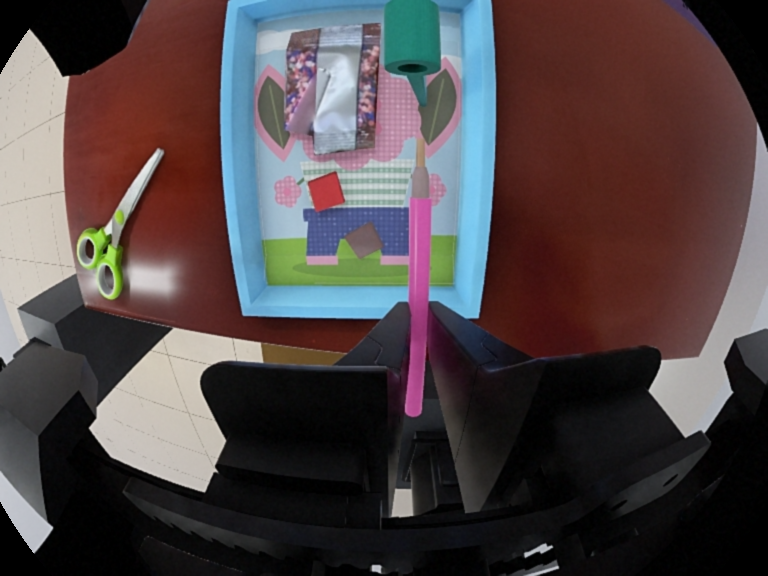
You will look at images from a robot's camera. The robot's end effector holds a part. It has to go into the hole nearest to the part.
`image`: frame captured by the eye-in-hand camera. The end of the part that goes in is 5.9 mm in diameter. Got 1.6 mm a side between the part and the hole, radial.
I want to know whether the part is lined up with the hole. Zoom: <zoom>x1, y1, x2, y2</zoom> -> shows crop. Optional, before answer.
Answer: <zoom>250, 40, 510, 300</zoom>
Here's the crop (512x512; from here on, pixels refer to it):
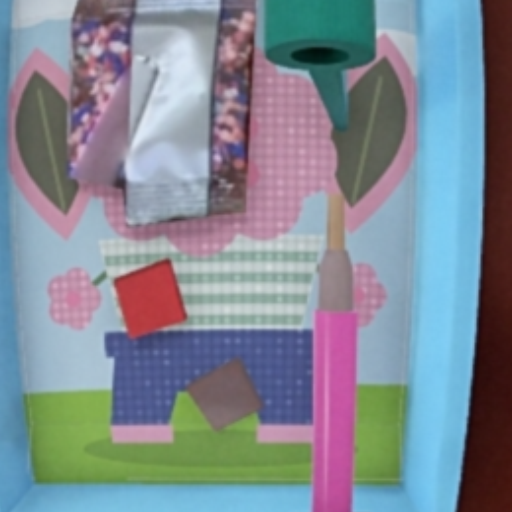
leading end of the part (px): [335, 194]
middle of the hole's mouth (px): [320, 56]
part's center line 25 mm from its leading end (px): [335, 347]
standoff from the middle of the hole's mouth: 22.9 mm
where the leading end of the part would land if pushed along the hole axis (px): [335, 61]
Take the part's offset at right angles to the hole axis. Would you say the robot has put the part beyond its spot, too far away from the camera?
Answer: Yes
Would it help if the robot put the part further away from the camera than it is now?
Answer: No
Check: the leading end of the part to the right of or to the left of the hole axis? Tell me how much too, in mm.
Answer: 2.3 mm right
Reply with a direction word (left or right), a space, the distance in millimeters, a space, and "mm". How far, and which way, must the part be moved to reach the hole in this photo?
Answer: left 2.3 mm
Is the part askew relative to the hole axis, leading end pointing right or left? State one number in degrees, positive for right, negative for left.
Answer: -1
